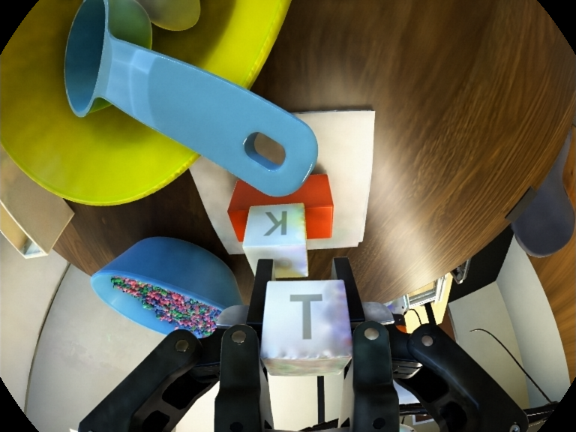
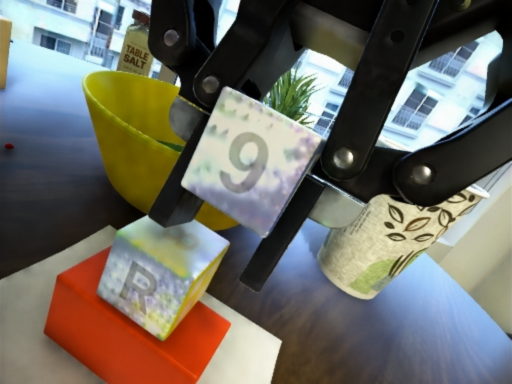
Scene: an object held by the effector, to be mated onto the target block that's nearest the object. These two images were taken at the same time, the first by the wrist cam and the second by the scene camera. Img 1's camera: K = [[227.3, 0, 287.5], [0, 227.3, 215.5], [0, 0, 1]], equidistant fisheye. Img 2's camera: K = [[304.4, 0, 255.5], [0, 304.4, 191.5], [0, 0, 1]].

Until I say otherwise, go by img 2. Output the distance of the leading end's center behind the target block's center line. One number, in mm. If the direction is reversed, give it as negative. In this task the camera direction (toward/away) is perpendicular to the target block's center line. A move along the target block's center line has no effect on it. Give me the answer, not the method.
0

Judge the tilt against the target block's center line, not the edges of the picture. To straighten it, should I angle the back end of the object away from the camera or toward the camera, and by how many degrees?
Toward the camera, 6 degrees

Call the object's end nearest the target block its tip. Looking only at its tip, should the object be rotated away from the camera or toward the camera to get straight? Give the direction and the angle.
Away from the camera, 6°

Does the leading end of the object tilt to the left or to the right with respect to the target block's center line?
left

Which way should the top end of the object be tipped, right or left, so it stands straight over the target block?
It should be tipped left.

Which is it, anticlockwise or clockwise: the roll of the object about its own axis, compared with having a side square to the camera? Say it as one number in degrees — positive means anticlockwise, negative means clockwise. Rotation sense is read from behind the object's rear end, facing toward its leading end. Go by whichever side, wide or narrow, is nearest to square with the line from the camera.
-14

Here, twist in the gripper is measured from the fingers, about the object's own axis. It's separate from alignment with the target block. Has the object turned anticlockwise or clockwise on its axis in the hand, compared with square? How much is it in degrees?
1 degree clockwise

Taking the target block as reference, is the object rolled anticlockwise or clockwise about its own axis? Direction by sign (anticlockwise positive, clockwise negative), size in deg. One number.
-3

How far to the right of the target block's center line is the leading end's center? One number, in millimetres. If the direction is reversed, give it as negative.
13
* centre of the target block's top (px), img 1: (277, 264)
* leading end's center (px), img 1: (304, 299)
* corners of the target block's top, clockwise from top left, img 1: (241, 247), (306, 244), (308, 277), (255, 279)
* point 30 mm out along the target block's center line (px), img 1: (274, 321)
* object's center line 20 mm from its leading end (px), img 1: (305, 342)
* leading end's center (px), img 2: (239, 203)
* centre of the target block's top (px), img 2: (179, 236)
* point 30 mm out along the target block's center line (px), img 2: (211, 161)
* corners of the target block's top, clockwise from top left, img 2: (115, 229), (169, 202), (232, 241), (193, 282)
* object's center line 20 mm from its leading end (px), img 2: (267, 148)
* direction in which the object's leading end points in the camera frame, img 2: [-0.45, 0.85, 0.27]
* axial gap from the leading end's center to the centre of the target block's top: 21 mm
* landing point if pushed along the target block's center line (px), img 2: (215, 252)
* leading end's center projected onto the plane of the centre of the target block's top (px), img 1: (303, 259)
